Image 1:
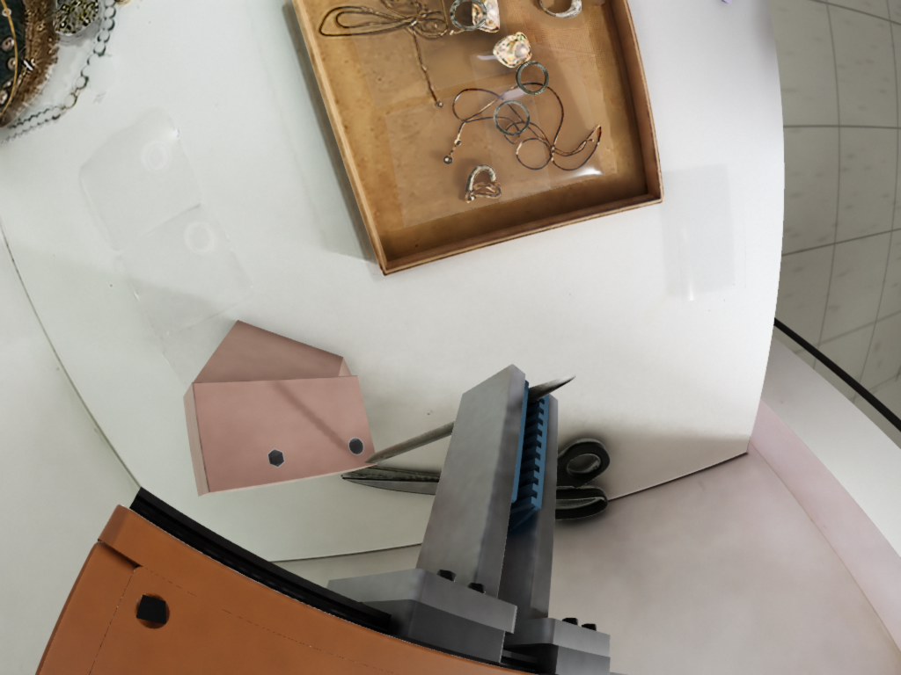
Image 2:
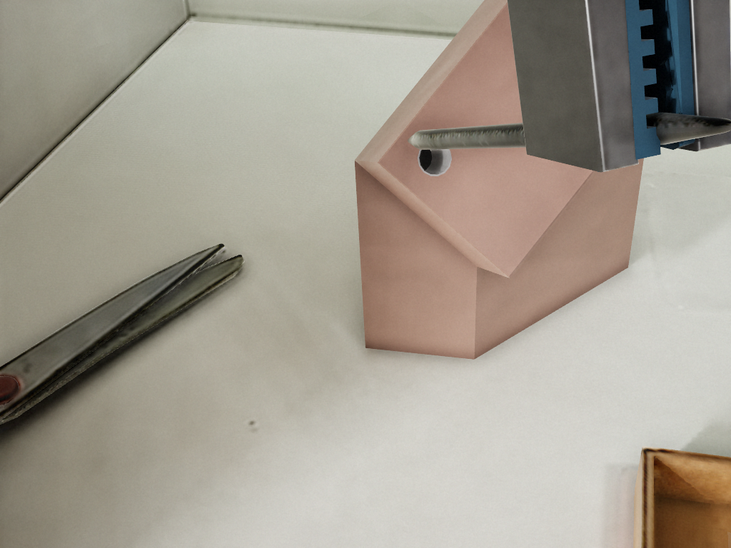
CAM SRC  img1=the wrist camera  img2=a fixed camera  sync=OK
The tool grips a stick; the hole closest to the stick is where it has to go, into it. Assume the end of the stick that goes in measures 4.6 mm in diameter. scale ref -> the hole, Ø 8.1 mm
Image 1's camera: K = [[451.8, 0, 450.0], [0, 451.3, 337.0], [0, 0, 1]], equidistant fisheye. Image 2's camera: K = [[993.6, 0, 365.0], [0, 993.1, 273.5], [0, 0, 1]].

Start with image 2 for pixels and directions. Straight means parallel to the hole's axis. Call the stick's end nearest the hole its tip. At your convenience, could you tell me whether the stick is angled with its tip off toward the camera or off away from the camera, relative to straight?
Toward
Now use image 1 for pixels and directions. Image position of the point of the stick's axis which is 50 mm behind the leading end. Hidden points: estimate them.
[425, 438]
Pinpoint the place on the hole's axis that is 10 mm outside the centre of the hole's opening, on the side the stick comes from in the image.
[366, 442]
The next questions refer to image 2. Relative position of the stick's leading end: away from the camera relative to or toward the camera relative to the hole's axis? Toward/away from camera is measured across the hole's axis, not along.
toward
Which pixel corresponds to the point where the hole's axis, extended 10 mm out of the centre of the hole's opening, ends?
[447, 159]
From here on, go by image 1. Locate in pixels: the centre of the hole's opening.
[356, 446]
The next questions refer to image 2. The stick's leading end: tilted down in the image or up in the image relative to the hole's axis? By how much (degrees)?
down, 1°
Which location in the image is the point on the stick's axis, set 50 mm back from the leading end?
[495, 136]
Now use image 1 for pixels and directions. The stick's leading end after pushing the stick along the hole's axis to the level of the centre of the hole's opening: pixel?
[362, 462]
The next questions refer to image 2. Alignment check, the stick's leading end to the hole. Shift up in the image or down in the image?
down
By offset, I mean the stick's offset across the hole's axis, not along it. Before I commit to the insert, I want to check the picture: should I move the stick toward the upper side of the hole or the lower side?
Move it toward the lower side in the picture.
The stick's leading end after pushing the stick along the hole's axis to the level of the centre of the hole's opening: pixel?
[406, 140]
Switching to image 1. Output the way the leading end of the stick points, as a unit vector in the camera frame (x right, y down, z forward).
[-0.61, 0.40, 0.68]
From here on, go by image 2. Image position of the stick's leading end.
[409, 140]
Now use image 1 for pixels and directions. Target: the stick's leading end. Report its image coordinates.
[365, 461]
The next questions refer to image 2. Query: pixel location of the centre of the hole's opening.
[434, 158]
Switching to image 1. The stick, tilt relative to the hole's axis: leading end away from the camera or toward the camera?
away
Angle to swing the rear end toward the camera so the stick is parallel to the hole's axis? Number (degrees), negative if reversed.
-3
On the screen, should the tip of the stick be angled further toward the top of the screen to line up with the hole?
Yes
